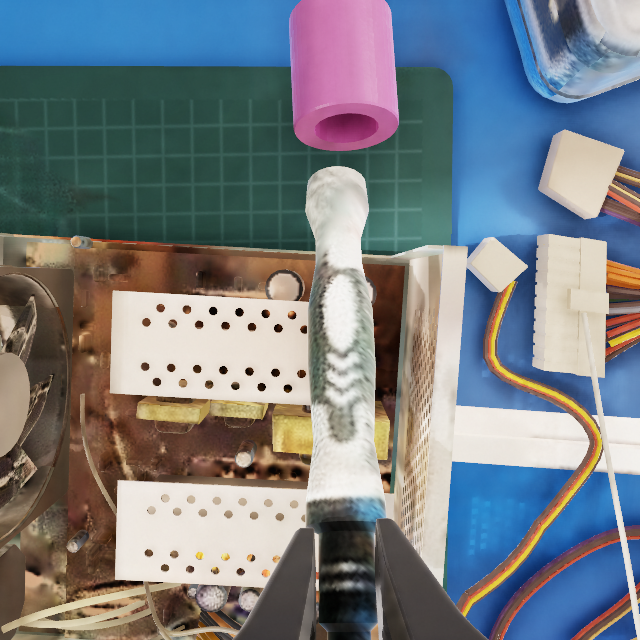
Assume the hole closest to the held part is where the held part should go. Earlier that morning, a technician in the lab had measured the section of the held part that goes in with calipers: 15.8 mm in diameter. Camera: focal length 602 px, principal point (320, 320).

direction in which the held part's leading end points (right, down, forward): [-0.01, -0.90, 0.44]
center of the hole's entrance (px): (346, 129)
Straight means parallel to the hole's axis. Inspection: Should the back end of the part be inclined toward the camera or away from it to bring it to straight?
The back end should be inclined 18° away from the camera.
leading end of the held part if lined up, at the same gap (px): (349, 182)
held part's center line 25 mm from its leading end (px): (338, 267)
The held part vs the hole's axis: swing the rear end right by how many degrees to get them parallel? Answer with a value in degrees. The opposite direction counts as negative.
1
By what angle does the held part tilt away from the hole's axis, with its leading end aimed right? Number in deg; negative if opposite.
1
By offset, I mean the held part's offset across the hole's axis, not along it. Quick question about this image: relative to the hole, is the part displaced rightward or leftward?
It's displaced leftward.
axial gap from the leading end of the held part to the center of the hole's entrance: 14.7 mm
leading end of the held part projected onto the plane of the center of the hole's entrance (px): (333, 129)
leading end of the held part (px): (336, 183)
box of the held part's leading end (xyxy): [307, 164, 365, 201]
